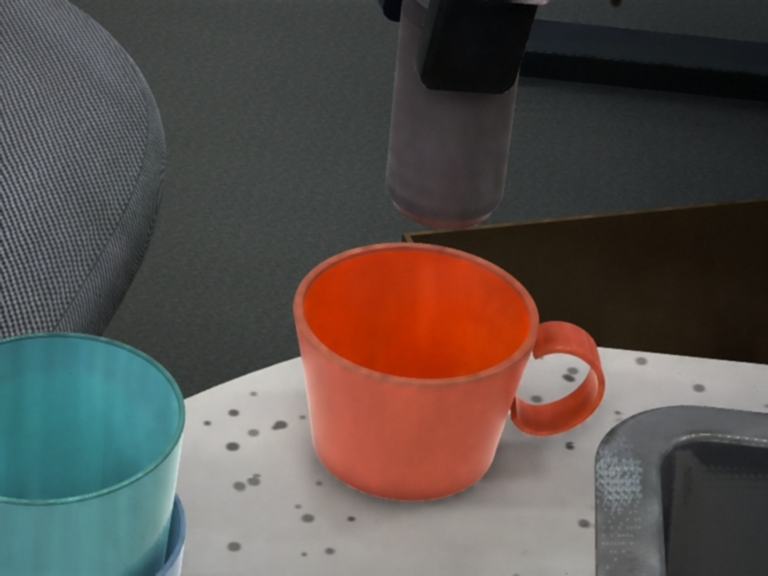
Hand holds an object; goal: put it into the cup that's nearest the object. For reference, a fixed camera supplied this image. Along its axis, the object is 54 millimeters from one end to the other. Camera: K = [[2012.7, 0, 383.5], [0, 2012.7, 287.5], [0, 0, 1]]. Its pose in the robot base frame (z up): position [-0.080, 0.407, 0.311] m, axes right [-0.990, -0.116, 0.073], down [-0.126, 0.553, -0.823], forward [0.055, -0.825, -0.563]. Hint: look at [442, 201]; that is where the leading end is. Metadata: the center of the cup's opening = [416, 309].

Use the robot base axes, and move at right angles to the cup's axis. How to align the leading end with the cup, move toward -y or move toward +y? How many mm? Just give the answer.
+y, 15 mm
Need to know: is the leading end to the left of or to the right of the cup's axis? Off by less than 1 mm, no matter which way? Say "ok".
right
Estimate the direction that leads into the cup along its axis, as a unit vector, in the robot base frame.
[0.00, 0.00, -1.00]
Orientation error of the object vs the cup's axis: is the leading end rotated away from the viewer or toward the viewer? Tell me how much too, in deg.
0 deg
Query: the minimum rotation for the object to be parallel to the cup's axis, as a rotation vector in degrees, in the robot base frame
[0, 0, 0]
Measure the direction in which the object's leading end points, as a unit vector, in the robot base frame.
[0.00, 0.00, -1.00]
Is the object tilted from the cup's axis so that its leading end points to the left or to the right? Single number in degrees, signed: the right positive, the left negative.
0
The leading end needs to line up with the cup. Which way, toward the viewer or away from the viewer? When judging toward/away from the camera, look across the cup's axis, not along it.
toward
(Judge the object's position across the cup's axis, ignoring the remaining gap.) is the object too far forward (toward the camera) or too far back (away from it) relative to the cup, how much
too far back, 15 mm
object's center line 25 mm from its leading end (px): [453, 109]
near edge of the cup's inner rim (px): [409, 376]
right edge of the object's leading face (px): [495, 207]
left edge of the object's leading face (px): [390, 196]
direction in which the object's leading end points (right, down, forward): [-0.08, 0.82, 0.57]
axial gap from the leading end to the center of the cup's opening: 21 mm
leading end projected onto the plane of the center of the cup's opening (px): [435, 274]
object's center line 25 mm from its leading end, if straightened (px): [452, 109]
